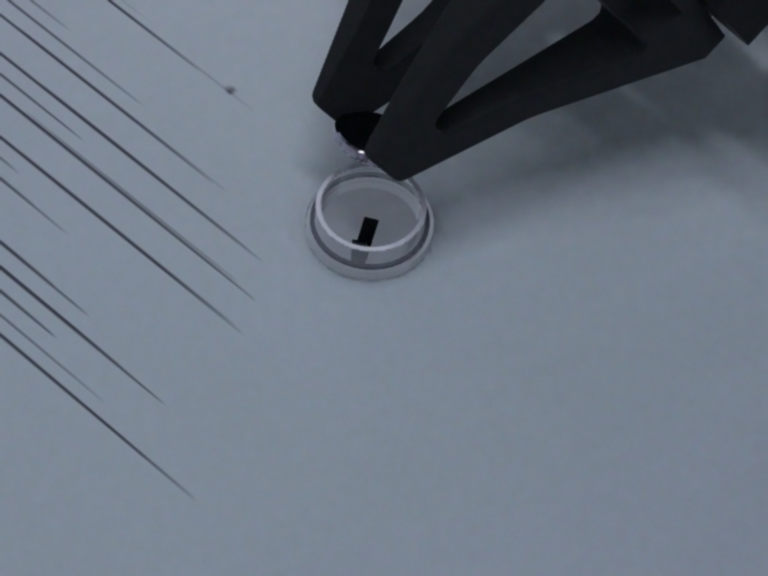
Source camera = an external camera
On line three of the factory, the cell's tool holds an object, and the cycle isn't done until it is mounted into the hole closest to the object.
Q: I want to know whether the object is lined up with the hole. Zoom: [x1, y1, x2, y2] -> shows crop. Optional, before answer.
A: [220, 90, 480, 350]
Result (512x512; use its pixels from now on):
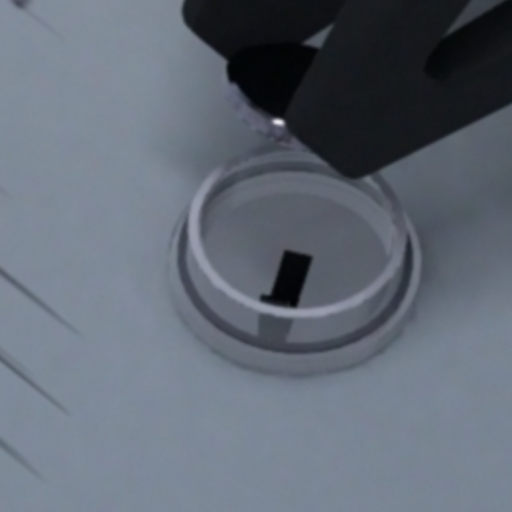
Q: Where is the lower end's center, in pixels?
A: (304, 111)
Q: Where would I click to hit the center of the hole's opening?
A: (297, 228)
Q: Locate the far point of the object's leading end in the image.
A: (300, 66)
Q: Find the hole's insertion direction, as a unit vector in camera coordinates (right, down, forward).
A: [-0.05, 0.58, 0.81]
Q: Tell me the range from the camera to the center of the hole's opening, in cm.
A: 69.7 cm
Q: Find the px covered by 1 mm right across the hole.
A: 8.6
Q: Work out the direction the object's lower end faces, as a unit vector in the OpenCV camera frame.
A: [-0.28, 0.80, 0.52]
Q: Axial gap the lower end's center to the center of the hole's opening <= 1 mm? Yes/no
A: no
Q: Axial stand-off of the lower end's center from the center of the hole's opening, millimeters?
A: 21.8 mm
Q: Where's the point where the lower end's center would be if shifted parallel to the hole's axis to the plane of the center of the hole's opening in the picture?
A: (295, 227)
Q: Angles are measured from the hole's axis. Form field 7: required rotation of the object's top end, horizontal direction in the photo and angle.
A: Left, 12.7°
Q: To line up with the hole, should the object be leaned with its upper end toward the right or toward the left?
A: Its upper end should be leaned toward the left.
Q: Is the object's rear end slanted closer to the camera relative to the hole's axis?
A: no
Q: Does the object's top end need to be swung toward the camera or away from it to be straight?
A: The top end needs to be swung toward the camera.
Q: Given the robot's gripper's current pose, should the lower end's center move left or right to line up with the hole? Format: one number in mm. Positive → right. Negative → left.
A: 0.2
